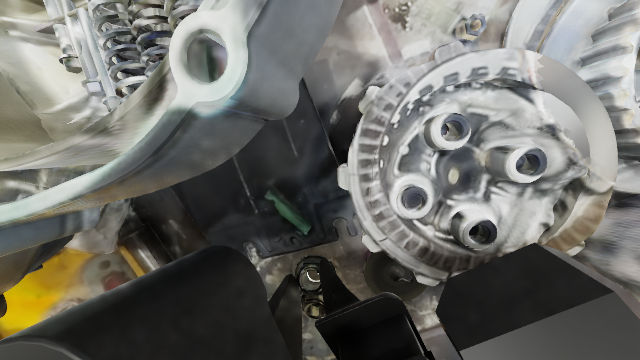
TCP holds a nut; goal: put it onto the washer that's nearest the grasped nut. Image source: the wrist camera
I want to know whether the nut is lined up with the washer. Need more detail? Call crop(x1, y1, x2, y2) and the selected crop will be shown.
crop(260, 220, 360, 320)
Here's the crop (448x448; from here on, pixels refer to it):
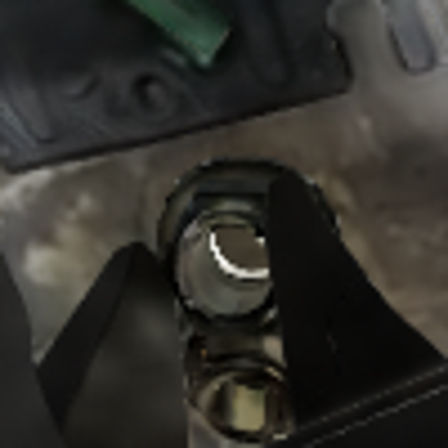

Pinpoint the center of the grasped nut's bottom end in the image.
(243, 249)

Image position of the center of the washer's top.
(248, 246)

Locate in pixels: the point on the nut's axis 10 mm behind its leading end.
(230, 271)

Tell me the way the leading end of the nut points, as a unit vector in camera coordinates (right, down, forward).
[0.16, 0.09, 0.98]

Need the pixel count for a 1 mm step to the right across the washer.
6.5

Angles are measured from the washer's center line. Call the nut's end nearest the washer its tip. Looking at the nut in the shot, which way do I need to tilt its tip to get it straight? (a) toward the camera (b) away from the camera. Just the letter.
a

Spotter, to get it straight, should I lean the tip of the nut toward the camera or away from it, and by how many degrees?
Toward the camera, 15°

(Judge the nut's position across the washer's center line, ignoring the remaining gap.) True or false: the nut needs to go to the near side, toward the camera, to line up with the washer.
False

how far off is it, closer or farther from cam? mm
closer, 3.4 mm
